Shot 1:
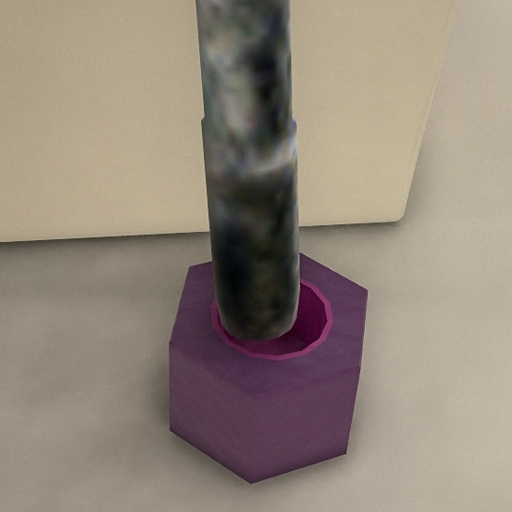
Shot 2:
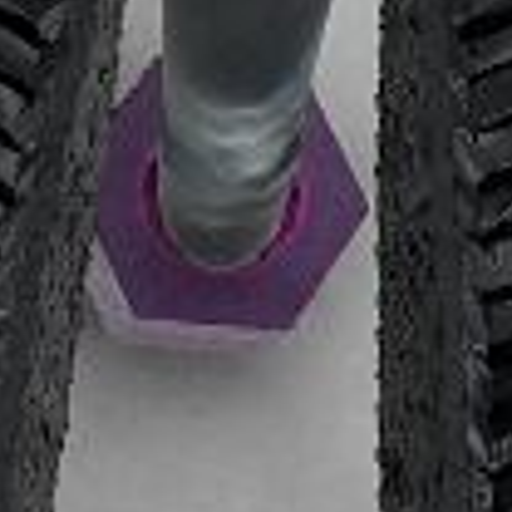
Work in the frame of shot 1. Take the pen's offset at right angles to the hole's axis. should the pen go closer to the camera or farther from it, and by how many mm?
farther from the camera, 3.3 mm

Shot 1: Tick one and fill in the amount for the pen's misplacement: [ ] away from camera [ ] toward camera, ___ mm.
Toward camera, 3.3 mm

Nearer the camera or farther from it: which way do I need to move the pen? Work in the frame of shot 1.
Farther from it.

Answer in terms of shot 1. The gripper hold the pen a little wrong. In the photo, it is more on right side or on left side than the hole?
Left side

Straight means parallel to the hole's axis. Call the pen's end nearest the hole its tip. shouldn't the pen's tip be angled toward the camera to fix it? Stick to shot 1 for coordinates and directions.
no

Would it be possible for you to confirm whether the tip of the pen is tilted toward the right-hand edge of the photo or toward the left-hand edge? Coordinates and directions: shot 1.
It is tilted toward the right-hand edge.

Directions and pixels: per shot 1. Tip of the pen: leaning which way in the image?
Right

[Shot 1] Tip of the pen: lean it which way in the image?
Left
